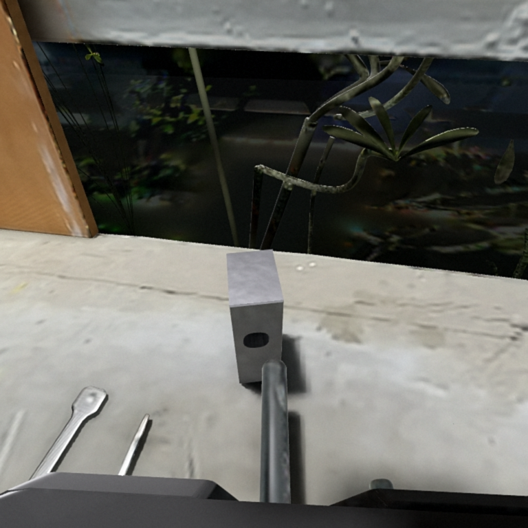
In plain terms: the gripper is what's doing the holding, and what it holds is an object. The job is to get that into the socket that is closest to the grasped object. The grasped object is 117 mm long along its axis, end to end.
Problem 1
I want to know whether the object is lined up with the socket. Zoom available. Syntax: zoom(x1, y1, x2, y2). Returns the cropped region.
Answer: zoom(140, 290, 310, 460)
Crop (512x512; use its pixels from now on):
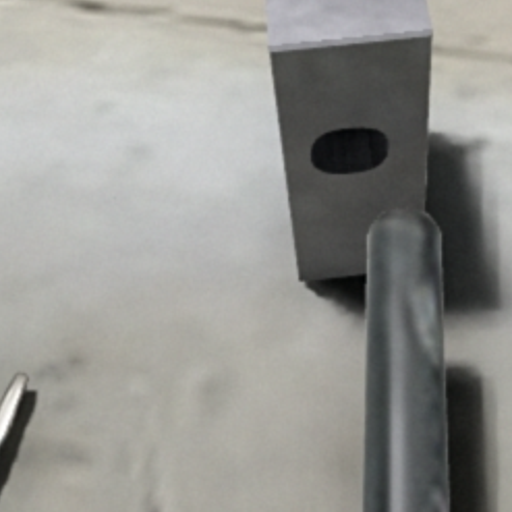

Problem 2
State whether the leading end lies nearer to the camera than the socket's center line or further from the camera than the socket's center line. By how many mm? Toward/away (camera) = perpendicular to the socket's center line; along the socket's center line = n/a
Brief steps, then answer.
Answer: Leading end at (403, 218), socket at (349, 151)
Gap along the axis ≈ 9.5 mm
Pushed straight in, it lands at (393, 153)
Its miss has a component of 8.3 px further from the camera
Scale that way ≈ 4.46 px/mm
Offset = 8.3 / 4.46 = 1.9 mm
Answer: further, 1.9 mm

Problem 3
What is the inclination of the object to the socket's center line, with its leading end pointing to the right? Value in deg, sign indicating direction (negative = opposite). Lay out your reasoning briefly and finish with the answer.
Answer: Leading end at (403, 218)
20 mm back along its center line: (404, 392)
If it were straight, that would be at (431, 385)
The difference has a component of 27.2 px to the left
At about 9.26 px/mm, that's 27.2 / 9.26 = 2.9 mm
Its rear end leans asin(2.9 / 20) = 8° that way, so its leading end points to the right
Answer: 8

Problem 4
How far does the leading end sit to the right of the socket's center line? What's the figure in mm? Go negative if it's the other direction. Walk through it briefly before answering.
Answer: Leading end at (403, 218), socket at (349, 151)
Gap along the axis ≈ 9.5 mm
Pushed straight in, it lands at (393, 153)
Its miss has a component of 42.7 px to the right
Scale that way ≈ 7.76 px/mm
Offset = 42.7 / 7.76 = 5.5 mm
Answer: 5.5

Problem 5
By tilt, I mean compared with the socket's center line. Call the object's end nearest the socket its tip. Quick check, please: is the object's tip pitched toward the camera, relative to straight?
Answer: Yes

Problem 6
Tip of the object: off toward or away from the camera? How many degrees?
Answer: Toward, 5°

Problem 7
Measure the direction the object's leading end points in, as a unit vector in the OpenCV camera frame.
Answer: [0.02, -0.74, 0.67]

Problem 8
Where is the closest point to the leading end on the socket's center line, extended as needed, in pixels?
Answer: (358, 217)
